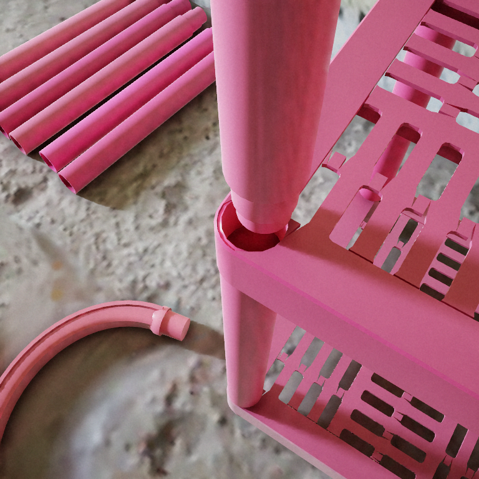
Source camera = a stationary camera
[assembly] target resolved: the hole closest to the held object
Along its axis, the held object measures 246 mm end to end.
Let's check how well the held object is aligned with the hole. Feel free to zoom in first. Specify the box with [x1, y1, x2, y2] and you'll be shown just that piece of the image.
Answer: [130, 40, 410, 320]
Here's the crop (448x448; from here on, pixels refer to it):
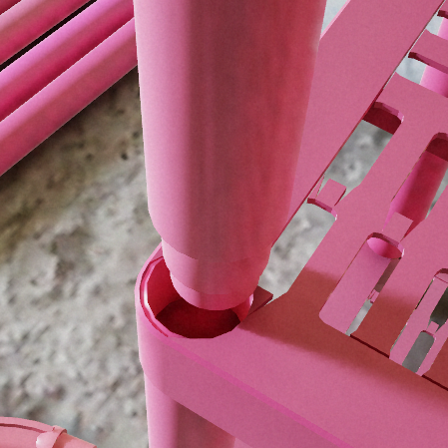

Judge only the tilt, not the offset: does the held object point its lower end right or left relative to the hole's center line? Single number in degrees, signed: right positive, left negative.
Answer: 1

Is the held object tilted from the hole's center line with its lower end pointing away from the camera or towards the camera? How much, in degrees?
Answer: 1° away

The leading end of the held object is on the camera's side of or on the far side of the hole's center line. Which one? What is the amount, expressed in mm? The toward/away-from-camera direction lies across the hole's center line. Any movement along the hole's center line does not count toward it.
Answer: 3.4 mm to the far side

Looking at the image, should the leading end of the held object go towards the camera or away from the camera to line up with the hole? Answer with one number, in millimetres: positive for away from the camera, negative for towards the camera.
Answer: -3.4
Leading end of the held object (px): (215, 270)
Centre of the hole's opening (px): (199, 291)
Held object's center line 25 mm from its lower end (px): (218, 200)
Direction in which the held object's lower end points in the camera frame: [0.01, 0.44, 0.90]
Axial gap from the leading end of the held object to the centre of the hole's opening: 3.0 mm
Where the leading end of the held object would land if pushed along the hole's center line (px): (214, 277)
